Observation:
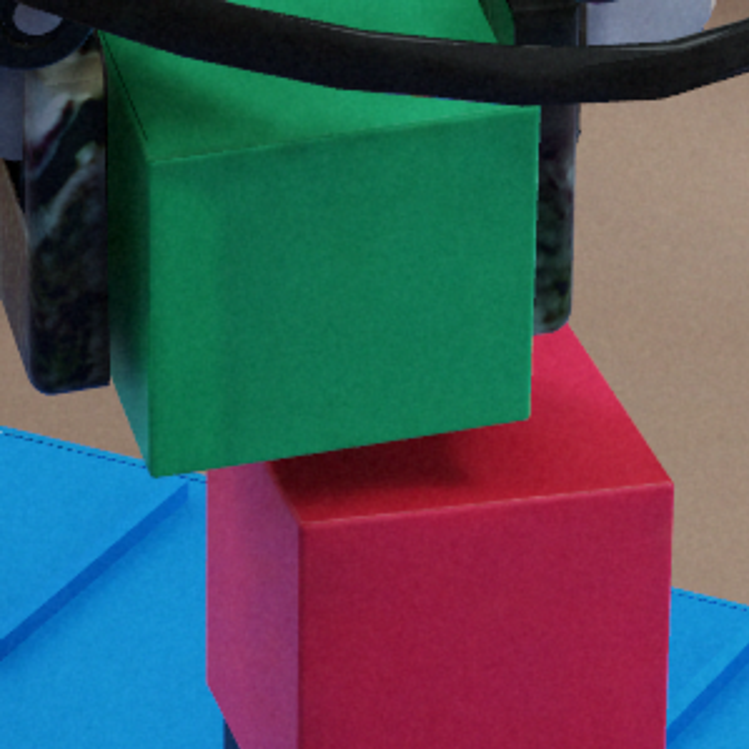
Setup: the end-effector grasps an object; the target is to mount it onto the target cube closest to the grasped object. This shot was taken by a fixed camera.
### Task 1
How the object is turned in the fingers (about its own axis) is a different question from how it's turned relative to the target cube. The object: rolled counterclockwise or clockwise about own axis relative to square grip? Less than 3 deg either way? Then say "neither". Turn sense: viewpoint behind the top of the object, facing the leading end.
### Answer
neither

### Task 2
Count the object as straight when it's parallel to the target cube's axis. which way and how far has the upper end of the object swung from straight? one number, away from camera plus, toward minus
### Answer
-12°

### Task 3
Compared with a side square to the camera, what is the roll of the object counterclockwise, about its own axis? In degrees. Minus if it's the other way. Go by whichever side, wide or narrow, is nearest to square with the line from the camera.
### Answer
+15

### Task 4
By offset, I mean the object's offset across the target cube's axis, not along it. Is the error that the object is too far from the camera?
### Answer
No

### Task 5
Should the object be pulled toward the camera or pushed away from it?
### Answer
pushed
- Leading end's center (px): [292, 335]
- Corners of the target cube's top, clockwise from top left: [203, 354], [567, 316], [678, 482], [299, 525]
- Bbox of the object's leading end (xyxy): [59, 196, 531, 482]
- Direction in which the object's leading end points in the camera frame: [-0.06, 0.77, 0.63]
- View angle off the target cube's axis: 63 deg
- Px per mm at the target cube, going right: 10.9
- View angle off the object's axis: 52 deg
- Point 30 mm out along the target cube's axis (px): [442, 120]
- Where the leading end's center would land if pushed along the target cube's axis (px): [291, 421]
